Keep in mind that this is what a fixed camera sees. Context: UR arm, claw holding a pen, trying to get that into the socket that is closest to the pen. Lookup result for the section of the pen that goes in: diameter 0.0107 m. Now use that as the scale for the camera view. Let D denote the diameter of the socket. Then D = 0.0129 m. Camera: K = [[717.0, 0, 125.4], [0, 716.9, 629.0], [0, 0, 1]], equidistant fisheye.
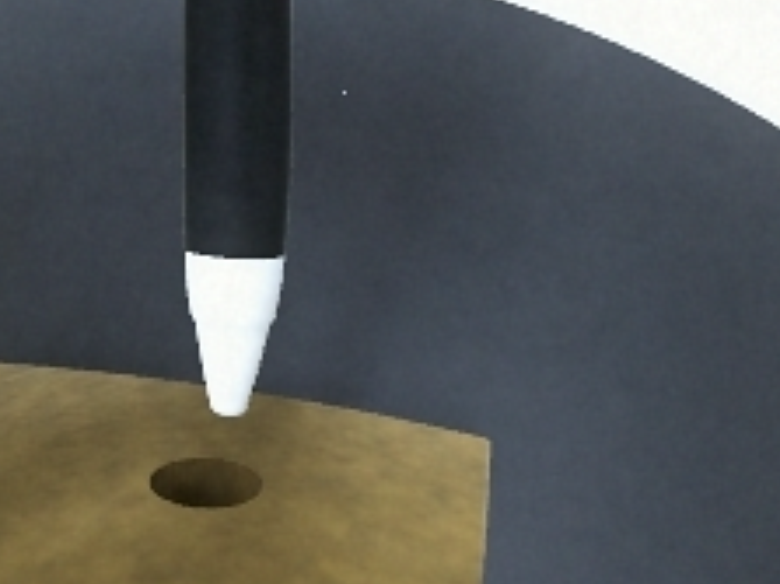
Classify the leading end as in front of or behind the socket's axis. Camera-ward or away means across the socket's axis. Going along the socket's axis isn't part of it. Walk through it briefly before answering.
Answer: Leading end at [228, 410], socket at [206, 481]
Gap along the axis ≈ 7.4 mm
Pushed straight in, it lands at [226, 469]
Its miss has a component of 12.8 px away from the viewer
Scale that way ≈ 3.74 px/mm
Offset = 12.8 / 3.74 = 3.4 mm
Final answer: behind
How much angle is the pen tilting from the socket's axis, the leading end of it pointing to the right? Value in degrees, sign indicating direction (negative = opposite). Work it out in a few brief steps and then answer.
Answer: Leading end at [228, 410]
30 mm back along its center line: [237, 142]
If it were straight, that would be at [231, 142]
The difference has a component of 5.6 px to the right
At about 10.1 px/mm, that's 5.6 / 10.1 = 0.6 mm
Its tail end leans asin(0.6 / 30) = 1° that way, so its leading end points to the left
Final answer: -1
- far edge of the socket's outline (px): [207, 458]
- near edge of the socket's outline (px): [204, 508]
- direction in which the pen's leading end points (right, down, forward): [0.02, 0.78, 0.63]
